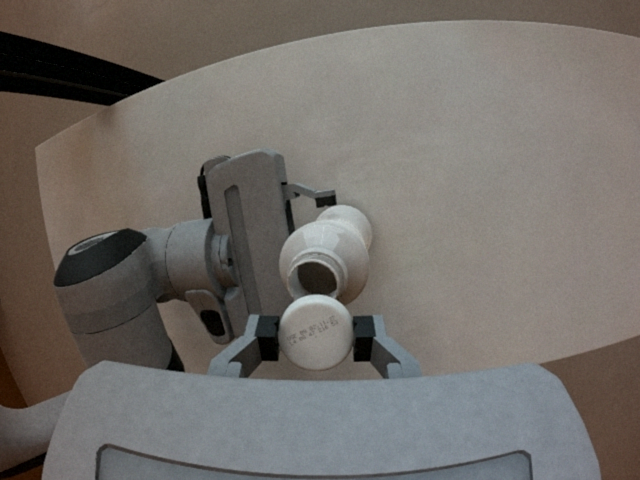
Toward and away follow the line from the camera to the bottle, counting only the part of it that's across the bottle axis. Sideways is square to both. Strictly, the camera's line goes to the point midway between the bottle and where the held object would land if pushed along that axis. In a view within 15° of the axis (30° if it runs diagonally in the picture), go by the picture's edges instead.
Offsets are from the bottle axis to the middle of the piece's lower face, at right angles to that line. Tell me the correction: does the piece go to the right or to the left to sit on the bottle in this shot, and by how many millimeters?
To the left, 12.8 millimeters
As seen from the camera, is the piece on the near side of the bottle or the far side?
far
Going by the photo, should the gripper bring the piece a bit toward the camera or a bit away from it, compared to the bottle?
A bit toward the camera, 8.4 mm.
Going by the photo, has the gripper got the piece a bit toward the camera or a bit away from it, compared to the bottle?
A bit away from the camera, 8.4 mm.
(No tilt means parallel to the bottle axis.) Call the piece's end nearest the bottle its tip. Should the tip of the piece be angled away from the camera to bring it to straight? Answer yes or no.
no
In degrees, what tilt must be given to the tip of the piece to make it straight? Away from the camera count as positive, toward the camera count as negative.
-13°
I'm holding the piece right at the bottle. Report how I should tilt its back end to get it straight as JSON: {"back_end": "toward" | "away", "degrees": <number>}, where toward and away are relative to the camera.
{"back_end": "away", "degrees": 13}
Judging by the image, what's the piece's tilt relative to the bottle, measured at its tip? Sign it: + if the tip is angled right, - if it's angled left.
-4°
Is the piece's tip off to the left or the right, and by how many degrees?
The left, 4°
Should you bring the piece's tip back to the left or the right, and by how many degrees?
The right, 4°
